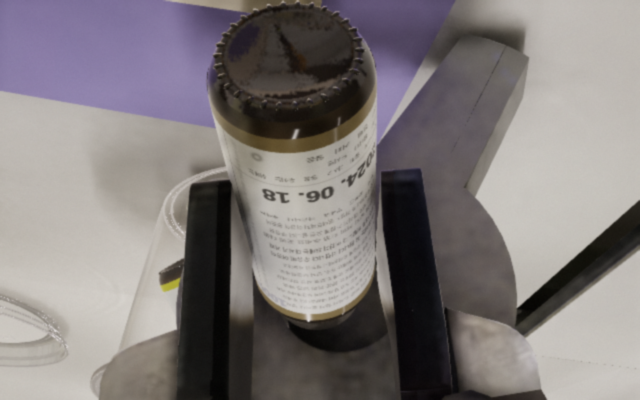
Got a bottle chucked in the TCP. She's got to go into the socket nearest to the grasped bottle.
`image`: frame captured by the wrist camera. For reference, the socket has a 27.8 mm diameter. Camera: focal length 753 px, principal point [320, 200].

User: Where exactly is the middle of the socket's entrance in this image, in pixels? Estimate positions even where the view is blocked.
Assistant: [341, 288]
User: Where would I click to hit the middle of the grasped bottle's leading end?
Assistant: [317, 290]
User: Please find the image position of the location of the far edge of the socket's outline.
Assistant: [323, 234]
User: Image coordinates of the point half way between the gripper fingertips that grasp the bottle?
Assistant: [306, 205]
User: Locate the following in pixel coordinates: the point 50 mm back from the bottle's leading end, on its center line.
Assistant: [299, 144]
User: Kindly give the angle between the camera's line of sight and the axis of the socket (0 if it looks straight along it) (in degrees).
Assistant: 23°
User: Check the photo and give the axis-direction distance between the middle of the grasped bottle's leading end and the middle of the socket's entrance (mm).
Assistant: 1.2 mm
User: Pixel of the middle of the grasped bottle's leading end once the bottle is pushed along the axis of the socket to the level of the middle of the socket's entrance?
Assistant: [318, 292]
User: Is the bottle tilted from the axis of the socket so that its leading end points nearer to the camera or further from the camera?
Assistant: Nearer
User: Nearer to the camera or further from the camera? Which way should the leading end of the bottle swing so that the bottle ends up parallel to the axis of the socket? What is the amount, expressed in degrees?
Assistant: Further, 3°
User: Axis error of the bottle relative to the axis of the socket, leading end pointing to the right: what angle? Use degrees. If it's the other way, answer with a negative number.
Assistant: -6
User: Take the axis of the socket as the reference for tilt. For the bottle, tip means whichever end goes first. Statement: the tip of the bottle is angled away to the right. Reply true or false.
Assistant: false
